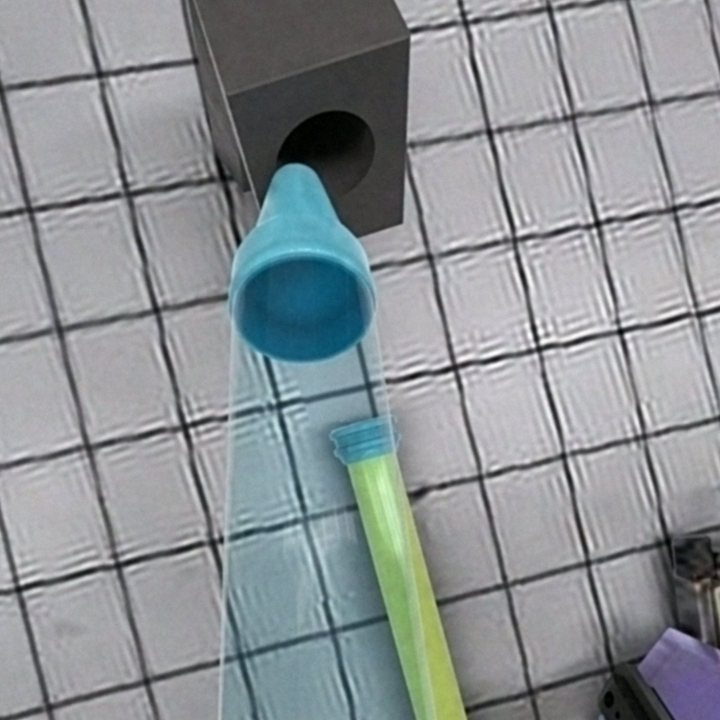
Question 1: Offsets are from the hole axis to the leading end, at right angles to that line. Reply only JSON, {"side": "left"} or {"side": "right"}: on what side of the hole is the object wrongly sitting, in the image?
{"side": "left"}
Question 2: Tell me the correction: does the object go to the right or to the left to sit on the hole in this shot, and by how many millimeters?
To the right, 9.4 millimeters
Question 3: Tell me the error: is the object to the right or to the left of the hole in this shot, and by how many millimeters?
To the left, 9.4 millimeters
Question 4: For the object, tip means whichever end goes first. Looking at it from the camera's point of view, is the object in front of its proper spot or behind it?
front
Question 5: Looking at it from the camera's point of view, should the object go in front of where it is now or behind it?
behind
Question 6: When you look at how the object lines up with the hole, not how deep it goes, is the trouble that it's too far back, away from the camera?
No
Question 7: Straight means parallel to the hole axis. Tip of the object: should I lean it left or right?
Left.
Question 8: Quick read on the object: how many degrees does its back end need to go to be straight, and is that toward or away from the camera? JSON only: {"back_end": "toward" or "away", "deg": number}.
{"back_end": "away", "deg": 14.3}
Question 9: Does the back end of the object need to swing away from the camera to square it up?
Yes
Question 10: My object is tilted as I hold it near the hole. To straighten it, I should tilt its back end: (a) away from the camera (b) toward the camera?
a
